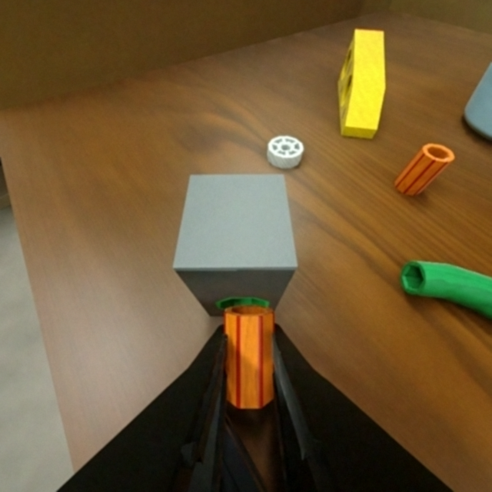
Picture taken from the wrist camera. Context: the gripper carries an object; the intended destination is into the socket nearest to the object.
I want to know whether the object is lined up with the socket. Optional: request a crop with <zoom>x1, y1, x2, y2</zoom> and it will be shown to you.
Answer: <zoom>160, 230, 360, 430</zoom>
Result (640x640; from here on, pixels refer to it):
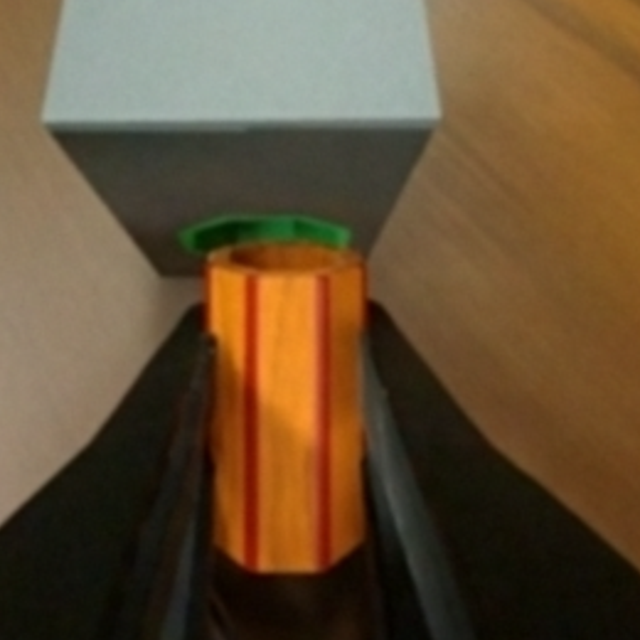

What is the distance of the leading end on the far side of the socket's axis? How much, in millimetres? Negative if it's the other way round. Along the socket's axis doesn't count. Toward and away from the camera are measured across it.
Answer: -10.7

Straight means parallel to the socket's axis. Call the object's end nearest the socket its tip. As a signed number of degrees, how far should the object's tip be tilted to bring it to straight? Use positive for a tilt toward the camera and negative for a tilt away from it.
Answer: -26°

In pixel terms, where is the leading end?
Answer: (285, 256)

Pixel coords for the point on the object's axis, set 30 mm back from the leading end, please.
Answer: (286, 484)

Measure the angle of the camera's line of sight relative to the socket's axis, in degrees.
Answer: 76 degrees

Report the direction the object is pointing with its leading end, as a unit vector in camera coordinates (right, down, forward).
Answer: [0.00, -1.00, 0.08]

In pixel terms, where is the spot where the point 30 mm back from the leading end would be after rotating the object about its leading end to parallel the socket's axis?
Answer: (290, 525)

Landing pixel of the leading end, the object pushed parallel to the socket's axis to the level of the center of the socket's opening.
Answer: (285, 221)

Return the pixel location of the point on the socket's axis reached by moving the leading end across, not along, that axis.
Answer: (264, 273)
